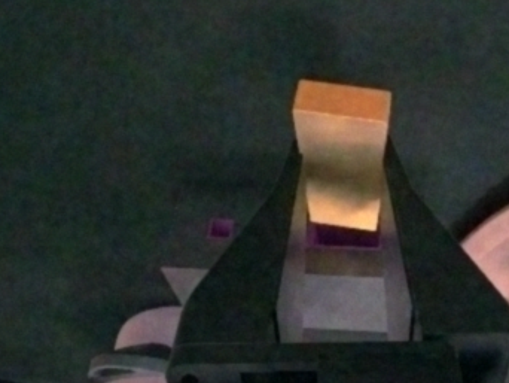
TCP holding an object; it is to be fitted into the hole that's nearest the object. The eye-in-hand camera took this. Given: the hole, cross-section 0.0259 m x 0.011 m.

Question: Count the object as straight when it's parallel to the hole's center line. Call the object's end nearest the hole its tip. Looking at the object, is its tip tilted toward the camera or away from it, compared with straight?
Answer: away
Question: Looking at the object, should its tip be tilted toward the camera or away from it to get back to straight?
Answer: toward
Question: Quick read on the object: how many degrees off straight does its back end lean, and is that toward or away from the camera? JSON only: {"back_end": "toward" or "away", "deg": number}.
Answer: {"back_end": "toward", "deg": 11}
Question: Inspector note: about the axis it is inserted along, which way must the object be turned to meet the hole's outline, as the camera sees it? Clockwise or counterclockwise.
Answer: counterclockwise
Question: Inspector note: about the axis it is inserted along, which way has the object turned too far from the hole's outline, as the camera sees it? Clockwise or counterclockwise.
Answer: clockwise
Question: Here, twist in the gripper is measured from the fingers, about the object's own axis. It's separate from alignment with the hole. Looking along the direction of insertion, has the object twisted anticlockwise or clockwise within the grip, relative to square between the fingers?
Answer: clockwise
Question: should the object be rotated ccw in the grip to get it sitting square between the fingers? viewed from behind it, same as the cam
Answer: yes
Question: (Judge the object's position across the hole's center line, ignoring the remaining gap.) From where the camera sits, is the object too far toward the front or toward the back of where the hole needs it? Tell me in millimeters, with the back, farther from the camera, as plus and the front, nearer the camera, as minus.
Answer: -3 mm
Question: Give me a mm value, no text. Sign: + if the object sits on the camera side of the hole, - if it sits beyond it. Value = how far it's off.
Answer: 3
